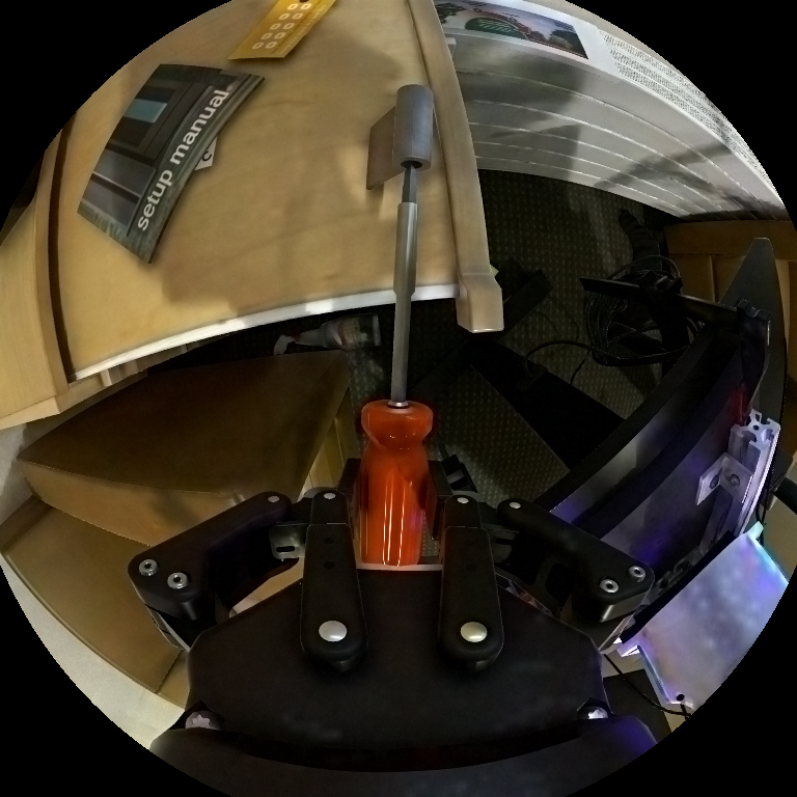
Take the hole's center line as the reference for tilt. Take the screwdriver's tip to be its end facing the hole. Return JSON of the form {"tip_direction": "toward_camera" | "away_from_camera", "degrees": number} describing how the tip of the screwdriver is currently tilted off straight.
{"tip_direction": "away_from_camera", "degrees": 8}

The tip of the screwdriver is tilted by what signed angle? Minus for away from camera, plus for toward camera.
-8°

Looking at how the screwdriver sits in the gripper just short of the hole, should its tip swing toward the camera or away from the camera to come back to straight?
Its tip should swing 8° toward the camera.

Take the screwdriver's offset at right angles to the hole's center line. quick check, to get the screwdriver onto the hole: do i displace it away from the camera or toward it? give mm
away from the camera, 3.2 mm

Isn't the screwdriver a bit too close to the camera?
Yes
